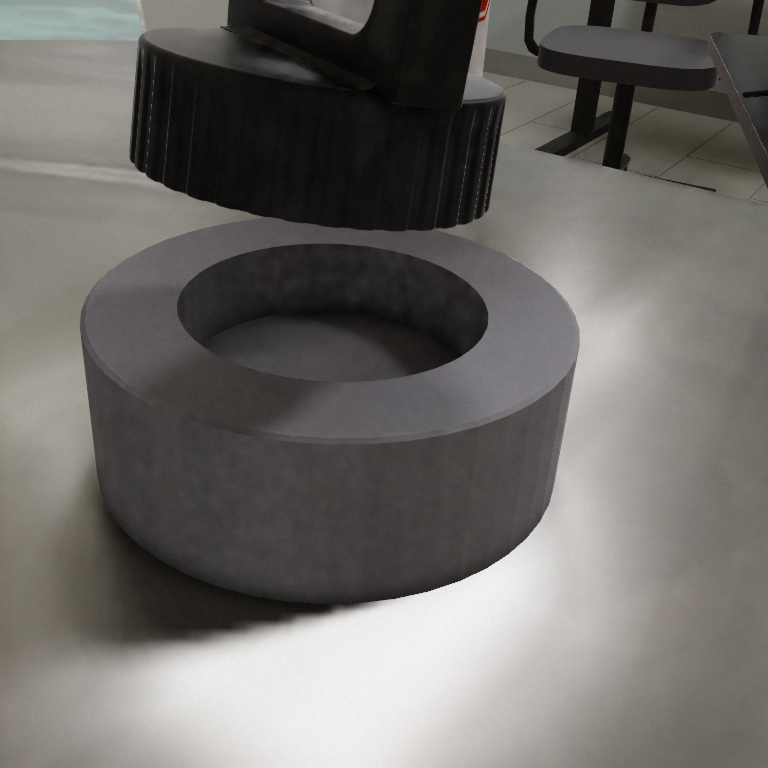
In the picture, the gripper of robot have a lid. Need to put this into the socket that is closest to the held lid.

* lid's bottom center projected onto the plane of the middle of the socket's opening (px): (309, 338)
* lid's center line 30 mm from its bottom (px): (333, 15)
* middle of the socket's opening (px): (334, 303)

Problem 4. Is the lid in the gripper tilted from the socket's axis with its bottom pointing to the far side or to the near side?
near side
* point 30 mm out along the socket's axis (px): (338, 176)
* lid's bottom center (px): (312, 177)

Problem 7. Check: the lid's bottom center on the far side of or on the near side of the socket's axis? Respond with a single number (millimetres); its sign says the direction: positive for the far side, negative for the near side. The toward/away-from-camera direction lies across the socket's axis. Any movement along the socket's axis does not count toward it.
-17

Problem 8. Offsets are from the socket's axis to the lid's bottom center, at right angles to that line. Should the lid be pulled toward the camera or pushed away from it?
pushed
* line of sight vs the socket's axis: 63.8 deg
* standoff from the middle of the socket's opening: 35 mm
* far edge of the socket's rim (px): (334, 243)
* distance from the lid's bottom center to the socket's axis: 18 mm
